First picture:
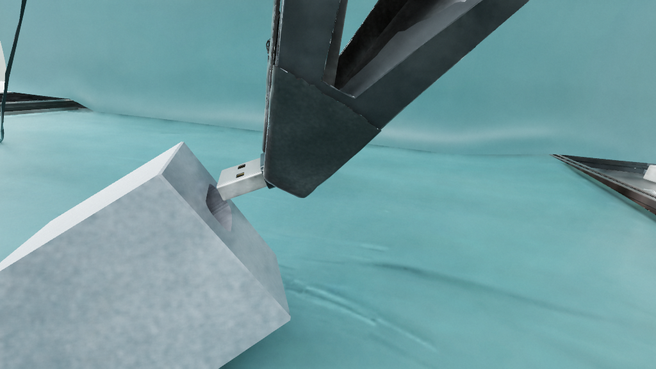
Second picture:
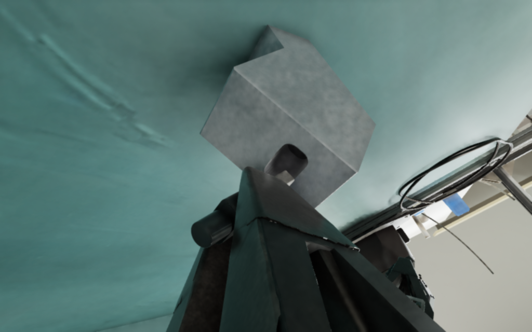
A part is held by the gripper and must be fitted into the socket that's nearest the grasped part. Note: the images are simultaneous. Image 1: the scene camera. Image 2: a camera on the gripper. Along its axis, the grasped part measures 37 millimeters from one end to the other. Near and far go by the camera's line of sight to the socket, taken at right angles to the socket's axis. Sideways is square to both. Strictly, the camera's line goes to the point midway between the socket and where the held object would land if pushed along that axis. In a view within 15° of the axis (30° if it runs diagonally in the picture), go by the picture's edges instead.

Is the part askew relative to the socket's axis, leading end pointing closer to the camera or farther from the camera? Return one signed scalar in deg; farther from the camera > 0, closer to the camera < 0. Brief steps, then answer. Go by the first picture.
If it were straight, the part would be seen about 77° from end-on
It's seen about 75° from end-on
Its back end leans 77 - 75 = 2° closer to the camera, so its leading end points farther from the camera
=> +2

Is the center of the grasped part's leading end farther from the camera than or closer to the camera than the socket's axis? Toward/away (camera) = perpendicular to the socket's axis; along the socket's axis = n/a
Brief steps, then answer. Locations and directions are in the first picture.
The first picture: leading end at (222, 184), socket at (220, 206)
The second picture: leading end at (279, 186), socket at (284, 166)
Let g be the gap along the axis, d the offset away from the first picture's camera, and s the offset downward in the first picture
s ≈ -4.4 mm
In the first picture it looks 3.8 mm out along the axis: 0.96 g + 0.26 d + 0.01 s = 3.8
In the second picture it looks 6.1 mm out along the axis: 0.6 g + 0.76 d - 0.26 s = 6.1
Solving: g = 2.8 mm, d = 4.3 mm
=> Farther

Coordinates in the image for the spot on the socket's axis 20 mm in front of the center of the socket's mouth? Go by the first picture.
(285, 165)

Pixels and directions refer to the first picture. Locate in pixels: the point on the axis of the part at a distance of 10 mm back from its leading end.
(258, 173)

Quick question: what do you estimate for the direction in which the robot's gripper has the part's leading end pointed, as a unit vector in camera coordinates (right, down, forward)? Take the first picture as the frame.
[-0.94, 0.32, -0.07]

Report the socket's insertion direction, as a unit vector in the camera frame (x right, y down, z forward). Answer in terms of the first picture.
[-0.84, 0.54, -0.07]

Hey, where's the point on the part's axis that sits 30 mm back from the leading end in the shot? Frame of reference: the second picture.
(220, 223)

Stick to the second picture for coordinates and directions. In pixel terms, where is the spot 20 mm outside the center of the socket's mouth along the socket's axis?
(257, 200)

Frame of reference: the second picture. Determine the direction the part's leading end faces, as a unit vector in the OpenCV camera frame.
[0.52, -0.24, 0.82]

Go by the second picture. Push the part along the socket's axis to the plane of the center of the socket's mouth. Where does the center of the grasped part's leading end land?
(283, 182)

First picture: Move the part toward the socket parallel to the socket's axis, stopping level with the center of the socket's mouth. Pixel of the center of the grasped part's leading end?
(213, 190)
